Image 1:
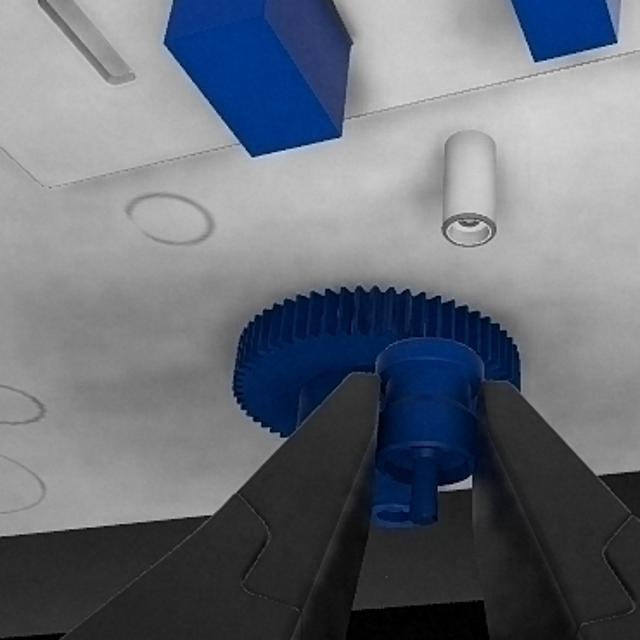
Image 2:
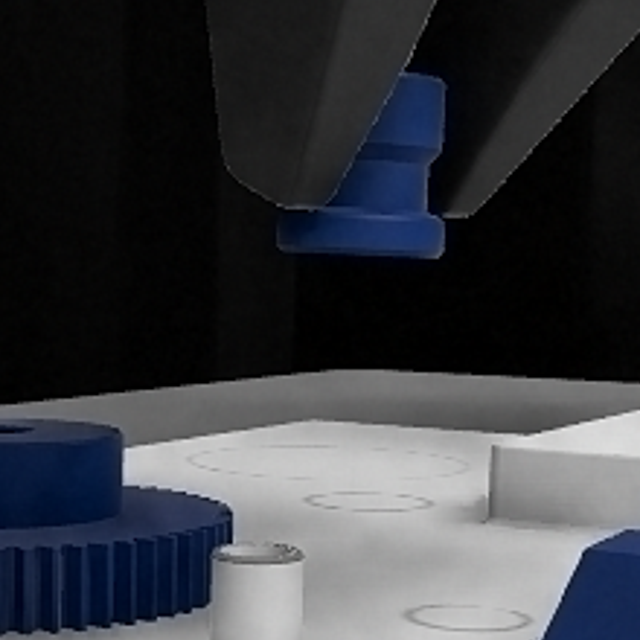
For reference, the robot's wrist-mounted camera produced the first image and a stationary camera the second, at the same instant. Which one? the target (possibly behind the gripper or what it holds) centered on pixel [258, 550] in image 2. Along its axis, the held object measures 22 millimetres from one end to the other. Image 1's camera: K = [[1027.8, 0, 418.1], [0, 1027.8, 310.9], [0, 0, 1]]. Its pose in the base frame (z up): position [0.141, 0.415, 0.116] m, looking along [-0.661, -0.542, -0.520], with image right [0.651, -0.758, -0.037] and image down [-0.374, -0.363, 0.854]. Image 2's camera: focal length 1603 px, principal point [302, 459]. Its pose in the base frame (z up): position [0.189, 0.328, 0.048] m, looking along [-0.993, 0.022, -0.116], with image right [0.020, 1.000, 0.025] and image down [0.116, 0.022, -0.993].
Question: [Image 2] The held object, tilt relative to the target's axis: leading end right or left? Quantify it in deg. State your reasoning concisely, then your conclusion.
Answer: Leading end at [359, 254]
10 mm back along its center line: [365, 138]
If it were straight, that would be at [363, 138]
The difference has a component of 2.4 px right
At about 11.56 px/mm, that's 2.4 / 11.56 = 0.2 mm
Its back end leans asin(0.2 / 10) = 1° that way, so its leading end points left
=> Left, 1 degree
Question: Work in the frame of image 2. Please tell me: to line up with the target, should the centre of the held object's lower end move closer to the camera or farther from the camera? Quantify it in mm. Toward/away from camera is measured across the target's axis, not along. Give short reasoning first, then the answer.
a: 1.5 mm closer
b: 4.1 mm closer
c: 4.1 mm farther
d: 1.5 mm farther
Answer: Image 2: leading end at [359, 254], target at [258, 550]
Image 1: leading end at [429, 363], target at [468, 232]
Let g be the gap along the axis, d the offset away from image 2's camera, and s the offset to the right in image 2
s ≈ 8.4 mm
In image 2 it looks 25.9 mm out along the axis: 0.99 g + 0.17 d - 0.01 s = 25.9
In image 1 it looks -5.0 mm across the axis (right is positive): -0.69 d - 0.72 s = -5.0
Solving: g = 26.5 mm, d = -1.5 mm
=> d
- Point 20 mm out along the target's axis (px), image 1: [467, 346]
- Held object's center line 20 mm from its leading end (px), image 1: [423, 503]
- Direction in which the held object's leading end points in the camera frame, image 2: [-0.05, 0.99, 0.13]
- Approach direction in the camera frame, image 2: [-0.02, 0.99, 0.12]
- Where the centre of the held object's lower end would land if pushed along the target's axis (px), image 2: [351, 555]
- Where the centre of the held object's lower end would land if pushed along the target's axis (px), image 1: [435, 204]
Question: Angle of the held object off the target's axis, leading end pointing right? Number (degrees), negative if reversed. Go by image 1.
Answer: 0
